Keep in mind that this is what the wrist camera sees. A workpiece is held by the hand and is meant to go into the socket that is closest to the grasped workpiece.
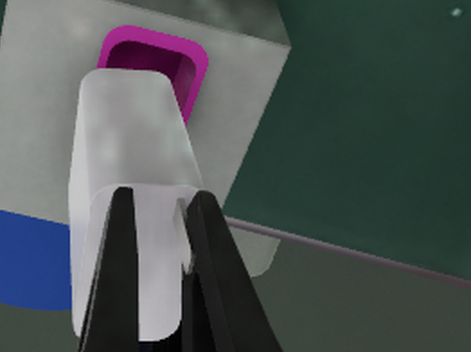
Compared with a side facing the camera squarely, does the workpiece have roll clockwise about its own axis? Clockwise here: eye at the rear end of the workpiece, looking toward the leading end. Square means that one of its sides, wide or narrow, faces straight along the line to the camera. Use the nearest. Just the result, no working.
yes
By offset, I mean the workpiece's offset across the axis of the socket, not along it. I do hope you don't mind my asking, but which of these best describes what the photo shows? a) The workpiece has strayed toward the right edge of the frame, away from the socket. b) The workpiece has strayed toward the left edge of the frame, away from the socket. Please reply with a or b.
b
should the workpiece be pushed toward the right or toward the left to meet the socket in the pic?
toward the right
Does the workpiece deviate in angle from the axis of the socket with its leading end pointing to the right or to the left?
left
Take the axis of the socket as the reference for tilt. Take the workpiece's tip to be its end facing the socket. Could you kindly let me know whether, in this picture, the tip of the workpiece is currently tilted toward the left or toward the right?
The tip is tilted toward the left.
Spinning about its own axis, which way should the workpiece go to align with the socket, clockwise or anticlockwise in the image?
It should go clockwise.
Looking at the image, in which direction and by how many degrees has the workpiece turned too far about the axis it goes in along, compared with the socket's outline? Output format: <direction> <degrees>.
counterclockwise 6.5
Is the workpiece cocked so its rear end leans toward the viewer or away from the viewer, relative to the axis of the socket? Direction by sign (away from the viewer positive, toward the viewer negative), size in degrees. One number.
-1.1
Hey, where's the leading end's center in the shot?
[118, 141]
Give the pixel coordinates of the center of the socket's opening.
[137, 114]
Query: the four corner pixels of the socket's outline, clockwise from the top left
[114, 35], [201, 58], [157, 183], [78, 164]
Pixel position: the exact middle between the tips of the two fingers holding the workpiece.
[159, 198]
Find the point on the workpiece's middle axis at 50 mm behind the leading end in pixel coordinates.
[137, 267]
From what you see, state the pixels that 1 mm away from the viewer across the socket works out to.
2.6
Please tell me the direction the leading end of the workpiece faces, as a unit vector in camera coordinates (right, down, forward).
[-0.14, -0.47, 0.87]
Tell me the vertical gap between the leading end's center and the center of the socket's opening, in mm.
14.1 mm
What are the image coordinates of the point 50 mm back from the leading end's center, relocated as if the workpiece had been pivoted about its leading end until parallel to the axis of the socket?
[101, 268]
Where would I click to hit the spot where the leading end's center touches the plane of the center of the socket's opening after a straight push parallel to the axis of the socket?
[121, 115]
